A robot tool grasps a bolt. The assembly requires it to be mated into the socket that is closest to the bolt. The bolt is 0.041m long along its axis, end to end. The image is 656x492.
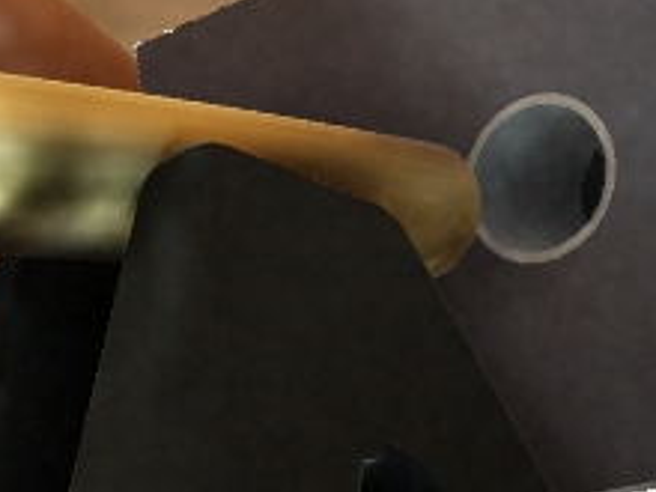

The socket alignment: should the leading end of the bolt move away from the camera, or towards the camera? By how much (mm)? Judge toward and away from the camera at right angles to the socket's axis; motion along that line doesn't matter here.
0 mm
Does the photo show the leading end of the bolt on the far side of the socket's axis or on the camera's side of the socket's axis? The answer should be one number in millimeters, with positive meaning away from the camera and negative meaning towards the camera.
0
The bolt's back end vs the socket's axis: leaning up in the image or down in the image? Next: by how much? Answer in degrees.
1 deg up
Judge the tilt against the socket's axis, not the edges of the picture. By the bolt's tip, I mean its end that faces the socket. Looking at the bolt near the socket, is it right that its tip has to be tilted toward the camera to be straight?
Yes
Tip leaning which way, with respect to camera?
Away from the camera.
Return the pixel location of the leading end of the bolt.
(429, 214)
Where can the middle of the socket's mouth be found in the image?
(537, 178)
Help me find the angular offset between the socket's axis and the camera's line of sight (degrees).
38
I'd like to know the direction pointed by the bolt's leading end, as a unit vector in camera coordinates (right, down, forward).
[0.60, 0.10, 0.79]
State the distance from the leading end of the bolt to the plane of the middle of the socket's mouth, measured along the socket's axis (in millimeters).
9
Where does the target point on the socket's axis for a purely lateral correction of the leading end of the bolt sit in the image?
(435, 168)
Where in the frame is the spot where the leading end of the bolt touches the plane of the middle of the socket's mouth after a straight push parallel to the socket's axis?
(531, 221)
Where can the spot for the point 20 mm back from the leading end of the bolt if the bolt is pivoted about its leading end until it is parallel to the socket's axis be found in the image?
(158, 194)
